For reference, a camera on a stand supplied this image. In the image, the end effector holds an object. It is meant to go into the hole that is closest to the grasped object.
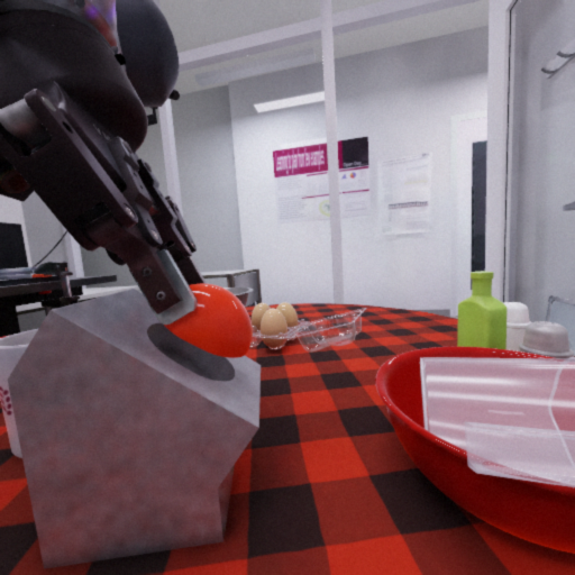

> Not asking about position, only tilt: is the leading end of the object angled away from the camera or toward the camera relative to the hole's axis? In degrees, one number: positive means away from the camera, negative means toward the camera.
7
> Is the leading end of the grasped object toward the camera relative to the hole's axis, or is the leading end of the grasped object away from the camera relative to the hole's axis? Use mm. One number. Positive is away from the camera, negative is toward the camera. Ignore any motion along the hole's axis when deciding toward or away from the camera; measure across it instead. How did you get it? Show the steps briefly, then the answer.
Leading end at (203, 331), hole at (193, 351)
Gap along the axis ≈ 15.6 mm
Pushed straight in, it lands at (190, 351)
Its miss has a component of 1.2 px toward the camera
Scale that way ≈ 0.68 px/mm
Offset = 1.2 / 0.68 = 1.8 mm
=> -1.8
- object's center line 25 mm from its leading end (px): (222, 297)
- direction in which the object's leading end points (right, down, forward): [-0.50, 0.85, 0.18]
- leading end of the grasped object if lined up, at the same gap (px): (206, 331)
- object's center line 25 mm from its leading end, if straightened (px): (225, 298)
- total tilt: 8°
